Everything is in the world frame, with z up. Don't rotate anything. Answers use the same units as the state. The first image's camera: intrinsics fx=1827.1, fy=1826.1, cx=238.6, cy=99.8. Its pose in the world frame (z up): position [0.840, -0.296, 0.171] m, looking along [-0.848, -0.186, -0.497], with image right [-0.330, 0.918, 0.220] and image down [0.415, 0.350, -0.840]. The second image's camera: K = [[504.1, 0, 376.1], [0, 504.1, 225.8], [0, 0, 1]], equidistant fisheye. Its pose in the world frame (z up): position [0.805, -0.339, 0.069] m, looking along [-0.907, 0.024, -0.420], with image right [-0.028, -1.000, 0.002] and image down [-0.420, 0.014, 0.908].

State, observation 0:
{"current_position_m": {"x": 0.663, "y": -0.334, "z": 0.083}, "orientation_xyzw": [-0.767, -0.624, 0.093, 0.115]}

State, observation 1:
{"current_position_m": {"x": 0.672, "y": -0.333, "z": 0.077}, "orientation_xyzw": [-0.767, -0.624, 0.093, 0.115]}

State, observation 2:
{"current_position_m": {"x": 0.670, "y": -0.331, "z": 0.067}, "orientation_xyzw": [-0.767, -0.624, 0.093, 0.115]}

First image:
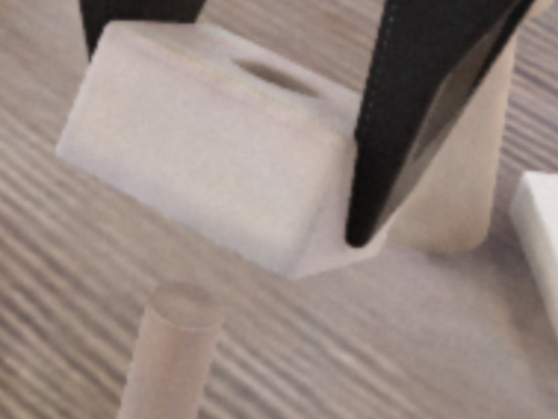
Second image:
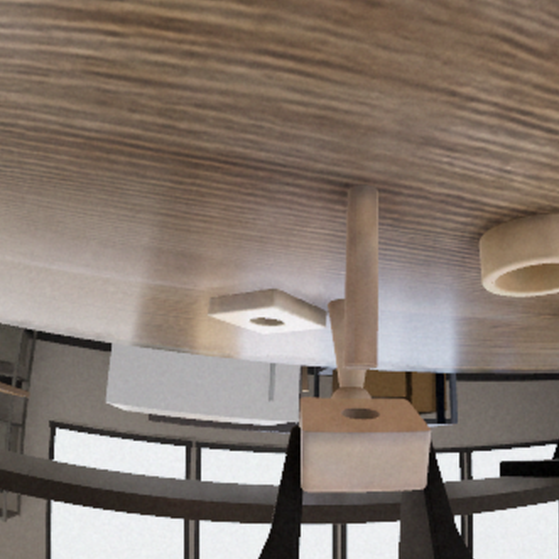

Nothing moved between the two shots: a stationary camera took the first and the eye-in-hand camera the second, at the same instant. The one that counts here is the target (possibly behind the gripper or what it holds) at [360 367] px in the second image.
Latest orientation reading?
[-0.767, -0.624, 0.093, 0.115]
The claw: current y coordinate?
-0.331
